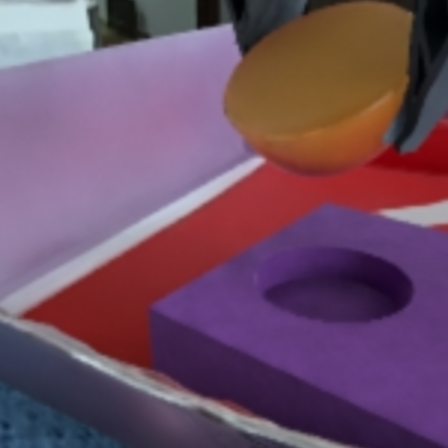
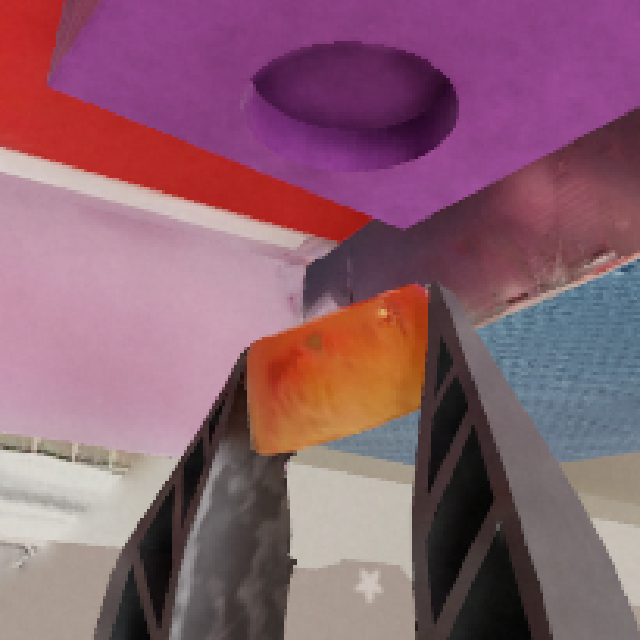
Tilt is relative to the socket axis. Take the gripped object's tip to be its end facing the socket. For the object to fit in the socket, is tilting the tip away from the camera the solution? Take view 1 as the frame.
No

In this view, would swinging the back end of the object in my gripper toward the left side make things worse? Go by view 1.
Yes

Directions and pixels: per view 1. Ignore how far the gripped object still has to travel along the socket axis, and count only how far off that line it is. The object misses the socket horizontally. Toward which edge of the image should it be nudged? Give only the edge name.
right

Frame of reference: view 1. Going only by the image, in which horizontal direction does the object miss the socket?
Leftward

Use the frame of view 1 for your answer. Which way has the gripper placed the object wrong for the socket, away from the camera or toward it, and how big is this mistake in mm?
Away from the camera, 1 mm.

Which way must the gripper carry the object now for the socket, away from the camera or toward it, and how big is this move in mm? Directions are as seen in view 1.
Toward the camera, 1 mm.
